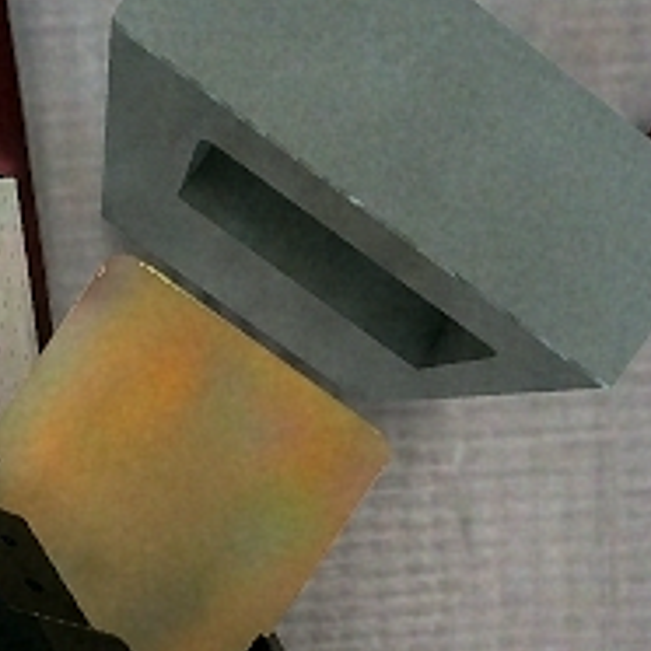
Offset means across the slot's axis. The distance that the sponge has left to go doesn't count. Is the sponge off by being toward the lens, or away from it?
Toward the lens, 5 mm.
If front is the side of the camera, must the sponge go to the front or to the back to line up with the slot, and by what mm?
To the back, 5 mm.
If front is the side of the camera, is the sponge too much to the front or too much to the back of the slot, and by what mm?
Too much to the front, 5 mm.
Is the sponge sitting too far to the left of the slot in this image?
Yes
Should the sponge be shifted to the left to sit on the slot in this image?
No
